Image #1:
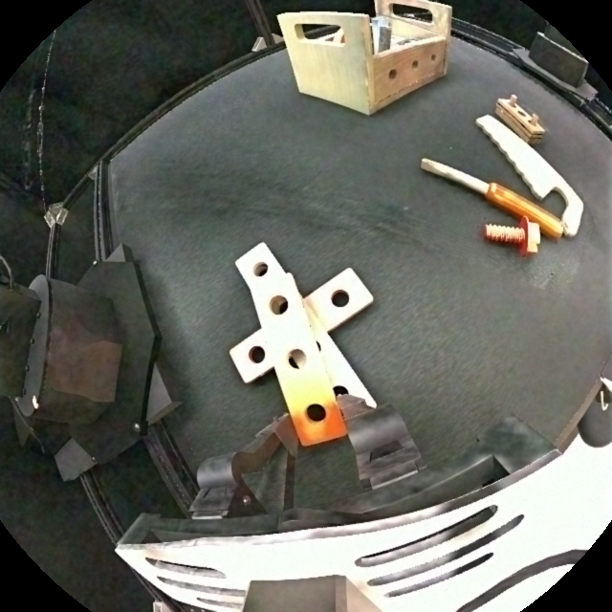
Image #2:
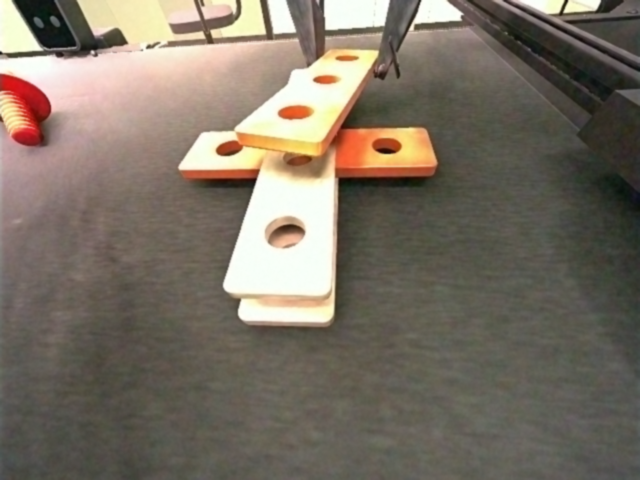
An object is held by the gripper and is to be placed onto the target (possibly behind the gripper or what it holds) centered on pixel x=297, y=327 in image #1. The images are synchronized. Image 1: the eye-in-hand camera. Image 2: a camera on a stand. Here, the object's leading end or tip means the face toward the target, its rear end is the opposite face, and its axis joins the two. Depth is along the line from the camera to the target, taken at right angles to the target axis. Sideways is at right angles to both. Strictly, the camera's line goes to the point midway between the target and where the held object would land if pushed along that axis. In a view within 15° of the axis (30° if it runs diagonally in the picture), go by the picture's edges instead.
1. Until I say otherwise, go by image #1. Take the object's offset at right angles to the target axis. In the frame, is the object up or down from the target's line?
It's down from the line in the frame.
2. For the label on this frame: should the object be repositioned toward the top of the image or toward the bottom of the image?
Top
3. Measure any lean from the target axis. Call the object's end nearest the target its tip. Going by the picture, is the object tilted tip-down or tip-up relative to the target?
tip-up
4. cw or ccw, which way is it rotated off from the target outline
cw
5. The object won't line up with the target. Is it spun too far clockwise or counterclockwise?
It's spun 15° too far clockwise.
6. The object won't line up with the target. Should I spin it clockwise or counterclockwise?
Spin it 15° counterclockwise.
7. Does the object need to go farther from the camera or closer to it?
Farther from the camera, by 12 mm.
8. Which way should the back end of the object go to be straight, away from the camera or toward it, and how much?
Away from the camera, 3 degrees.
